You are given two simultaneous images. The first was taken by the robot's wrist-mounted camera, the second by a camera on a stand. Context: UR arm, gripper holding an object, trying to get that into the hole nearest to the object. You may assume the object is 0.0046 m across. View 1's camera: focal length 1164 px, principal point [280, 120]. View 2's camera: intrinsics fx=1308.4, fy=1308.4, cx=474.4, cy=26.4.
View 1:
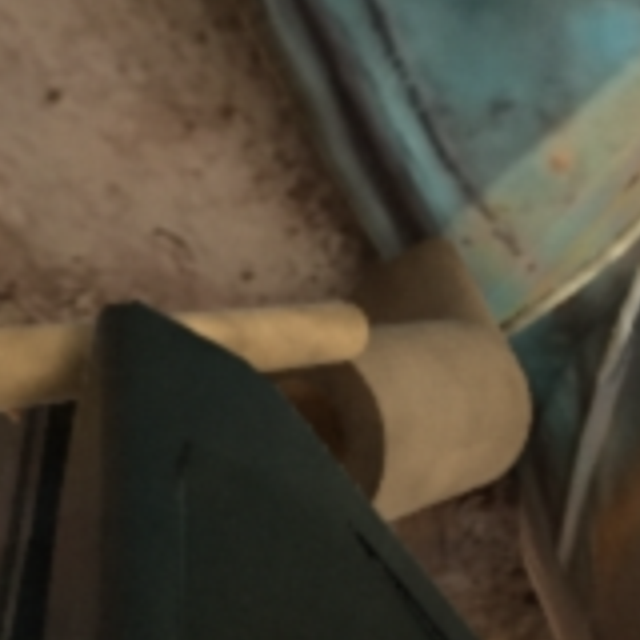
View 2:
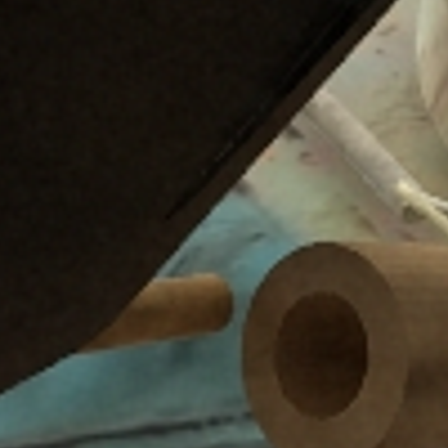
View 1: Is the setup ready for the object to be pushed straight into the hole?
Not yet. Tilt the object's back end 5 degrees toward the camera, pivoting on its leading end. Shift the object 7.8 mm down in the image and 7.3 mm away from the camera. Then guide it straight in.
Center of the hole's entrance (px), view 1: [295, 438]
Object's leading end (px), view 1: [344, 330]
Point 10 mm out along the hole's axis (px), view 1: [224, 455]
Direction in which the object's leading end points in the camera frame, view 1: [0.62, 0.08, 0.78]
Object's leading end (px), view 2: [213, 303]
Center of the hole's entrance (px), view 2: [320, 354]
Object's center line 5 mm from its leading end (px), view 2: [167, 309]
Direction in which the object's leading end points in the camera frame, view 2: [0.54, 0.08, 0.84]
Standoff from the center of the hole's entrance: 1.6 mm
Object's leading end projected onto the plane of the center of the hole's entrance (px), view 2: [227, 303]
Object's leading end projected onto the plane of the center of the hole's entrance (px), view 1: [355, 329]
